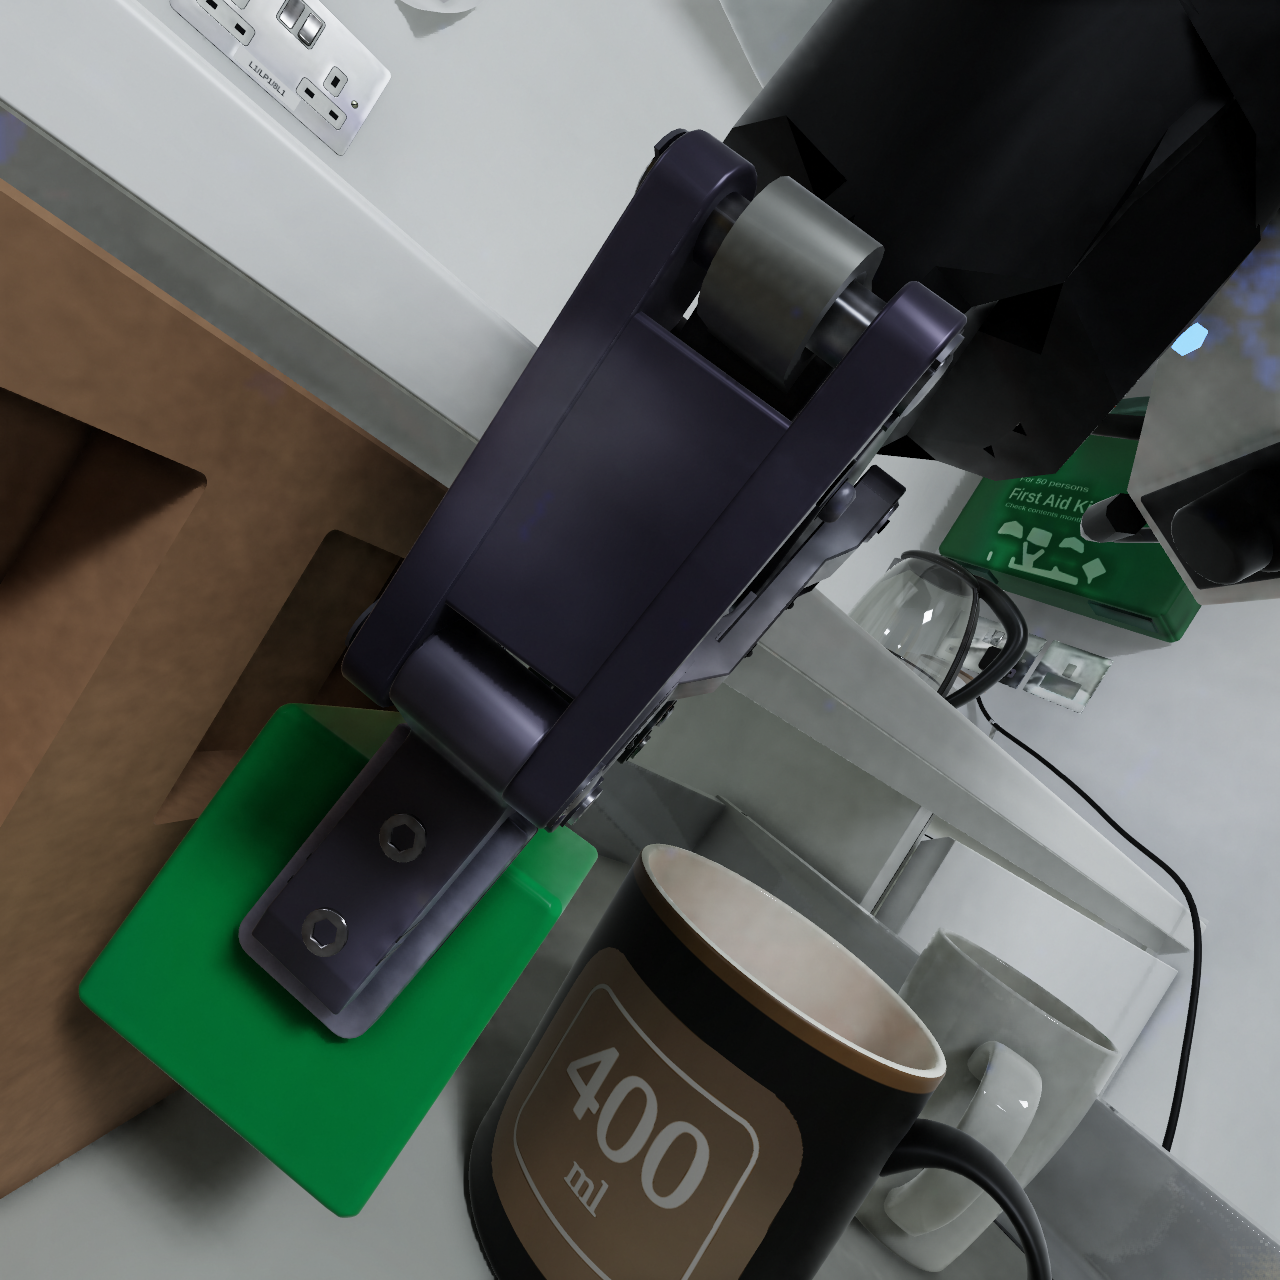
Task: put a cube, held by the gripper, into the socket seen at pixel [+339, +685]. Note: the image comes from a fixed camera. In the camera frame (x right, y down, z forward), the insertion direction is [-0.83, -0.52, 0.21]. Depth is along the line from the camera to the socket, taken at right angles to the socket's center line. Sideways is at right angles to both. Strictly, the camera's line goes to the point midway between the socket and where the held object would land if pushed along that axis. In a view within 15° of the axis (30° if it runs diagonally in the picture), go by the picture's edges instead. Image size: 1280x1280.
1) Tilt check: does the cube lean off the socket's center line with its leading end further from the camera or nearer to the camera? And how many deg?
6.1° nearer
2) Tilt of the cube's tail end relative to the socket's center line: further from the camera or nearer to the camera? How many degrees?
6.1° further
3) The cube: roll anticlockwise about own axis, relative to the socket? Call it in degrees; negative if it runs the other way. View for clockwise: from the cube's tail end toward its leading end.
-5.2
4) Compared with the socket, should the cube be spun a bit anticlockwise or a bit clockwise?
anticlockwise
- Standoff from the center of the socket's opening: 4.2 mm
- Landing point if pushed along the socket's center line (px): (251,809)
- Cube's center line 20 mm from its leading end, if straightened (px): (356,892)
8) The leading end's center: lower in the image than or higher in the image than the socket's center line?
Lower
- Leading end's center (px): (269,823)
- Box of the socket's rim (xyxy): [147, 527, 472, 826]
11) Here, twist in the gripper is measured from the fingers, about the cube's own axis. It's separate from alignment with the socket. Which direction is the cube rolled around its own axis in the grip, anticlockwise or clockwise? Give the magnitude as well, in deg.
6.8° clockwise
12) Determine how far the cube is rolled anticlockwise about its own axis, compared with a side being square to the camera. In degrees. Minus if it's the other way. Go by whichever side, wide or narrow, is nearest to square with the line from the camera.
22.4
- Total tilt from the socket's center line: 6.1°
